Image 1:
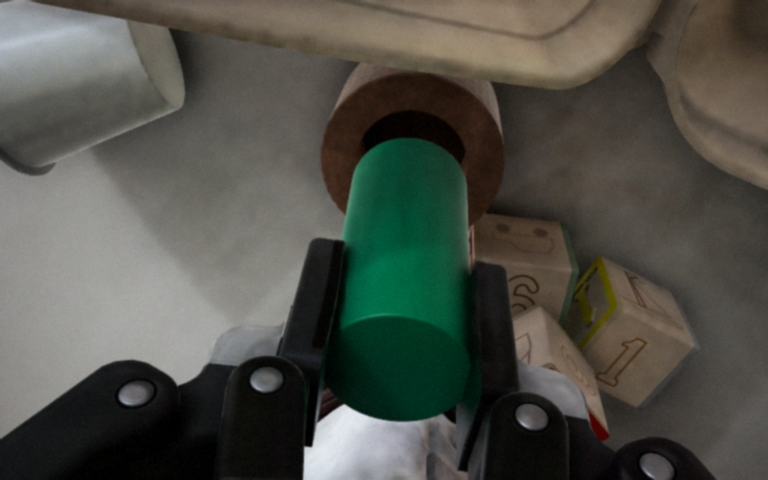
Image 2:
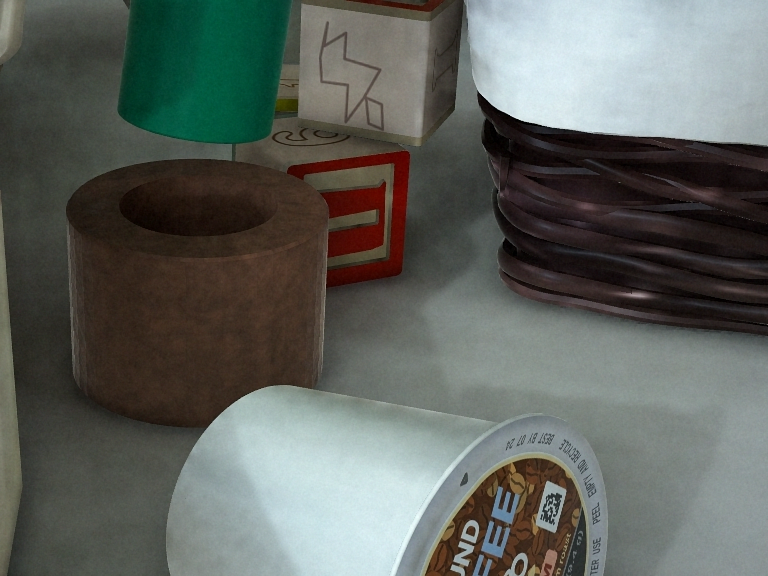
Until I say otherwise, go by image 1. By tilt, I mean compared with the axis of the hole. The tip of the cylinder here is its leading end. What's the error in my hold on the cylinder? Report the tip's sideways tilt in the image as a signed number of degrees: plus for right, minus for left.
-2°
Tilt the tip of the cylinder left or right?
Right
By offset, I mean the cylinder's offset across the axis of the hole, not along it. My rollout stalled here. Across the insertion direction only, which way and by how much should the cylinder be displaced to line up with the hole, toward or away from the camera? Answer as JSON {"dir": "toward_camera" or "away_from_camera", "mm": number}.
{"dir": "away_from_camera", "mm": 0.8}
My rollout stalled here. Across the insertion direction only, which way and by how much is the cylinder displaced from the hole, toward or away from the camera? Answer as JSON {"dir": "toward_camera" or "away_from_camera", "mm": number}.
{"dir": "toward_camera", "mm": 0.8}
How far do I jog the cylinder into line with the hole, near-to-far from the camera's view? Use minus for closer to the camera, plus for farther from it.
+0.8 mm
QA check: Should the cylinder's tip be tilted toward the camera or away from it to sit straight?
The tip should be tilted 8° away from the camera.
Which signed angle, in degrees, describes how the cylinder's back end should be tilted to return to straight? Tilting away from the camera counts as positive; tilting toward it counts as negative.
-8°
